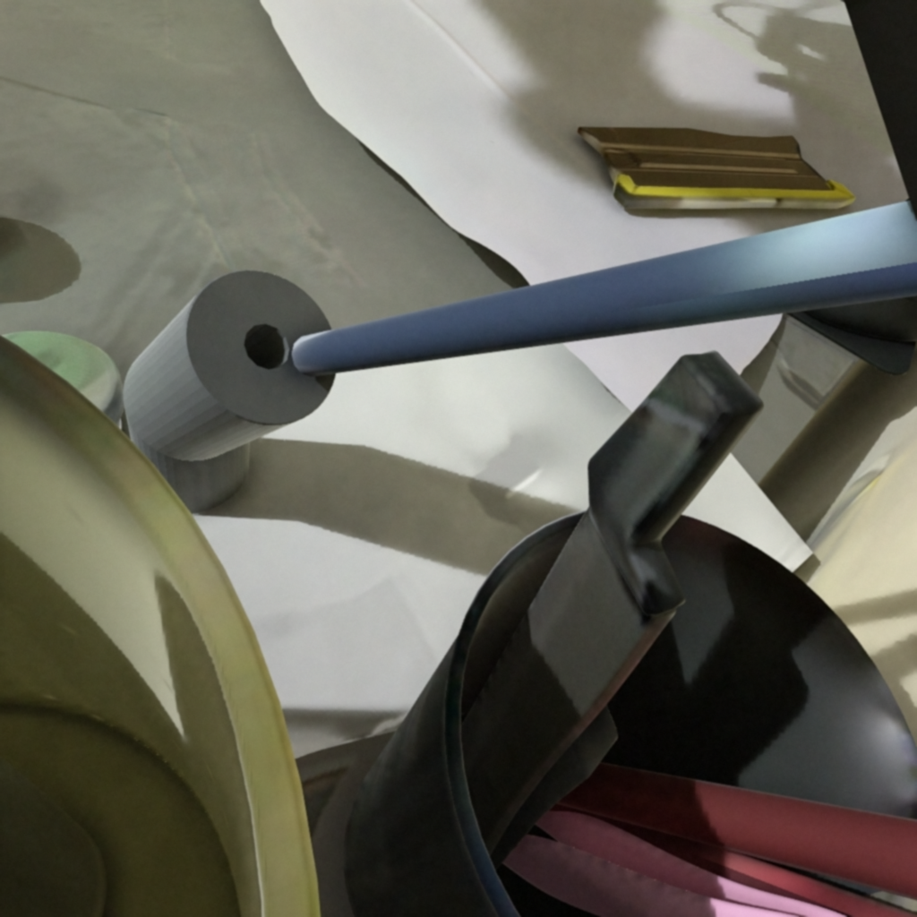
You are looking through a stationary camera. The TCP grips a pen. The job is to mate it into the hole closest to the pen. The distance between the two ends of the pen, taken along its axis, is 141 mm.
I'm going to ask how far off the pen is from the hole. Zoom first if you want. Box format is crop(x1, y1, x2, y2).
crop(200, 280, 380, 460)
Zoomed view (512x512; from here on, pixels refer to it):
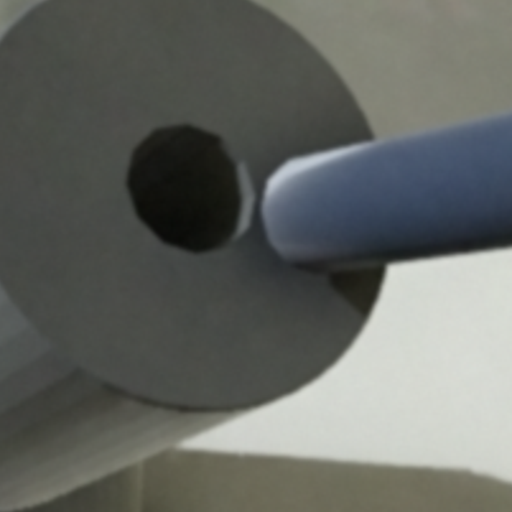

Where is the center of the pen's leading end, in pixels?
[308, 216]

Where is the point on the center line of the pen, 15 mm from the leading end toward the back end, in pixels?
[418, 197]

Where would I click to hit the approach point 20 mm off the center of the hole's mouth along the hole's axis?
[310, 106]

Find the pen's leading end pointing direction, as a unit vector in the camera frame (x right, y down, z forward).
[-0.67, -0.02, 0.74]

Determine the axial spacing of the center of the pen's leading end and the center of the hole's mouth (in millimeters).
1.6

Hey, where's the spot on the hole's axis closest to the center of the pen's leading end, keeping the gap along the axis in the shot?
[200, 182]

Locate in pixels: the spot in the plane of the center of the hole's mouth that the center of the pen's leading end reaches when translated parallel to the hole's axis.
[299, 222]

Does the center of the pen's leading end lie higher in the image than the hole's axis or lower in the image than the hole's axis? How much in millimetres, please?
0.9 mm lower

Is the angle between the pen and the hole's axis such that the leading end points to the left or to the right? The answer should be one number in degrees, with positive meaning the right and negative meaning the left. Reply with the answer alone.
-5

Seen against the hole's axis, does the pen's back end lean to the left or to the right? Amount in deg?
5° right

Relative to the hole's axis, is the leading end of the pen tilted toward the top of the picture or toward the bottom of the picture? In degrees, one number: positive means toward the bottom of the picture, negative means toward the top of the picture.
-9

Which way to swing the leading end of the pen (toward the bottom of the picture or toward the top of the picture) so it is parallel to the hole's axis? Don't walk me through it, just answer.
Down
